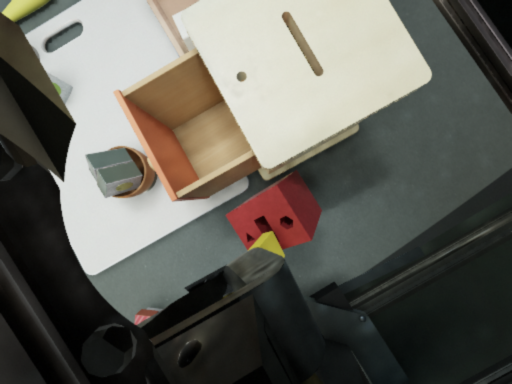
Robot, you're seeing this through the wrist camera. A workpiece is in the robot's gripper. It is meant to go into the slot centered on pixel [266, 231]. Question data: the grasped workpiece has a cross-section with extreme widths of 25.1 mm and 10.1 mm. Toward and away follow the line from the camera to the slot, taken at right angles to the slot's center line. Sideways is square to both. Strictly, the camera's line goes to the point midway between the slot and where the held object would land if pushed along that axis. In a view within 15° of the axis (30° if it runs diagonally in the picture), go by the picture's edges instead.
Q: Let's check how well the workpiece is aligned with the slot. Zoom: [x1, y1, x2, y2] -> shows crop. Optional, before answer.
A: [220, 200, 320, 300]
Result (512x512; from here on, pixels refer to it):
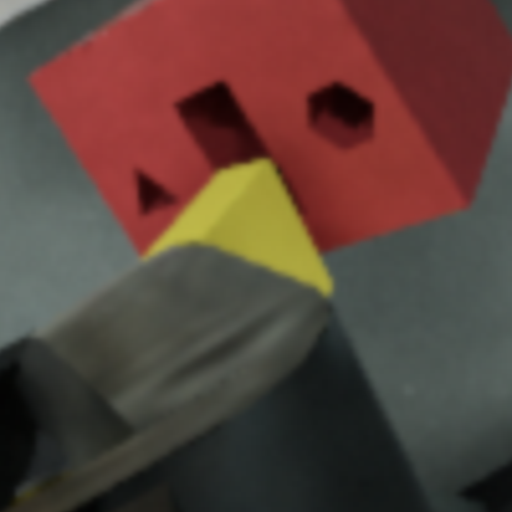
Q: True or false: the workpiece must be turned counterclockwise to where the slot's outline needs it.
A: True
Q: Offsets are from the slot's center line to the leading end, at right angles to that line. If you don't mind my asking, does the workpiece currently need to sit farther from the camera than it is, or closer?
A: closer
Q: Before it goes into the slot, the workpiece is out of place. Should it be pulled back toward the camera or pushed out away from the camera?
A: Pulled back
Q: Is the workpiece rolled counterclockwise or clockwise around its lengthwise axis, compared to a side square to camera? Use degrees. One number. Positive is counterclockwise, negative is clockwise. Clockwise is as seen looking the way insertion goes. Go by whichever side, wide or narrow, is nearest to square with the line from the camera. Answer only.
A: -34
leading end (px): [278, 224]
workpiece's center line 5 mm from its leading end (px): [266, 241]
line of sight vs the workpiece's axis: 42 deg
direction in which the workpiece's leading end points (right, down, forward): [0.48, -0.30, 0.82]
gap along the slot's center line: 3.6 mm
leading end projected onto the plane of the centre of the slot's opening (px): [286, 213]
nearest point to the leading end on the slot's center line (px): [230, 169]
